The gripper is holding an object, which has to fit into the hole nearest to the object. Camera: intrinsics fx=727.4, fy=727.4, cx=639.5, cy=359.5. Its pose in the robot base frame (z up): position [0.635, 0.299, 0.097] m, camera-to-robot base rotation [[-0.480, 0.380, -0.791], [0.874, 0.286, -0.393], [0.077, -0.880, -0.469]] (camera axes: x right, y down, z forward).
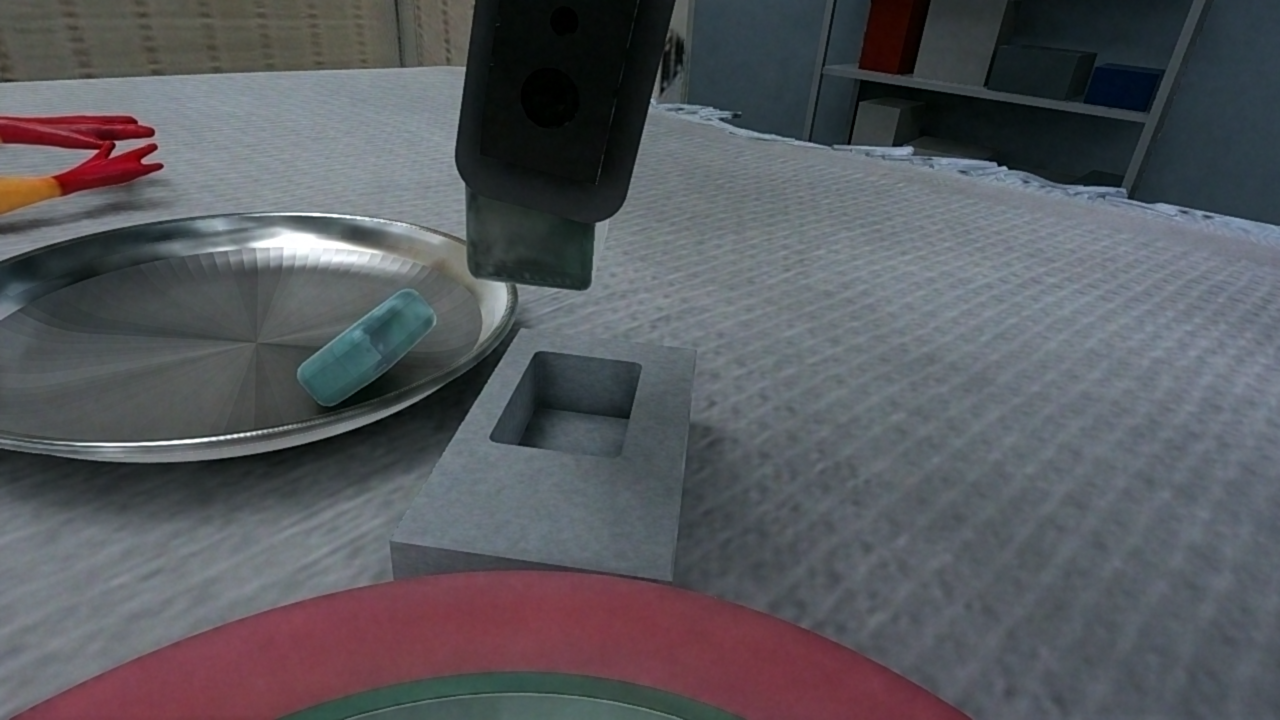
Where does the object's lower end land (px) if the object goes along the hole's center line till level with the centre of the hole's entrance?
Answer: (541, 428)
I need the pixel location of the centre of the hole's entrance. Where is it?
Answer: (573, 398)
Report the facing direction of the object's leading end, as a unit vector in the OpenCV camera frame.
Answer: [-0.09, 0.88, 0.47]
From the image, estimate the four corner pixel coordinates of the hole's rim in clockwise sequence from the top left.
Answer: (536, 349), (643, 363), (619, 459), (486, 441)
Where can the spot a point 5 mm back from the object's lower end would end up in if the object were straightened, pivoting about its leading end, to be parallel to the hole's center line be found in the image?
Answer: (545, 228)
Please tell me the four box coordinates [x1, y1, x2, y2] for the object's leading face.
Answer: [466, 224, 607, 298]
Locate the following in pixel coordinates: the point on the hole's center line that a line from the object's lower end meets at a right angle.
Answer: (579, 237)
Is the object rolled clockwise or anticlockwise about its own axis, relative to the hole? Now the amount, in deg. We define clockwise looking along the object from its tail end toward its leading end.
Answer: anticlockwise, 3.8 deg
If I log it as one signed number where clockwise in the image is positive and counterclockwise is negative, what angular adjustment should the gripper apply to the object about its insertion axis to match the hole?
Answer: 3.8°
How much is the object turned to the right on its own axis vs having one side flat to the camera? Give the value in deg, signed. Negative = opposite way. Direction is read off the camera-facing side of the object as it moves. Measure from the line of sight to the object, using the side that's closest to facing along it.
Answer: -8.8
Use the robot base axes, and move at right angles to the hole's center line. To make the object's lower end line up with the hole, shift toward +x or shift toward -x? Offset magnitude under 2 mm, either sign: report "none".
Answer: -x
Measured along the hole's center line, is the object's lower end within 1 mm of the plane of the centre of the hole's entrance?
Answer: no
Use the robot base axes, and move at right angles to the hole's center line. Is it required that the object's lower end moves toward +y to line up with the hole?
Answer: no
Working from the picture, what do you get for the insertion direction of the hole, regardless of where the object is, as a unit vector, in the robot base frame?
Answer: [0.00, 0.00, -1.00]
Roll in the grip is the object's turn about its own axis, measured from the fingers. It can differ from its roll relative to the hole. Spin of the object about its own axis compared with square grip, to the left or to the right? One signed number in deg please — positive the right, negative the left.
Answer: -1.5
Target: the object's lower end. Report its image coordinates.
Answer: (544, 257)
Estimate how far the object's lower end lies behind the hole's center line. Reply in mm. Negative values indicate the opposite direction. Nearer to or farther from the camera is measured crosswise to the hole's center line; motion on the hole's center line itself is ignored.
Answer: -11
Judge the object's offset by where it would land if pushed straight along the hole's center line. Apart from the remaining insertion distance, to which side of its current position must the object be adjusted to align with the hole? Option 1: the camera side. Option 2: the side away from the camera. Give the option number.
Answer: 2
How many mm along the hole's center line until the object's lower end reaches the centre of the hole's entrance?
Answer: 34 mm
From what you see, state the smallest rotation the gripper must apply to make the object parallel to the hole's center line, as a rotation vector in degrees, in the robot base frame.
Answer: [1, 0, 0]
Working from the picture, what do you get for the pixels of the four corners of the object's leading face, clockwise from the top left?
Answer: (507, 224), (607, 235), (590, 298), (466, 284)
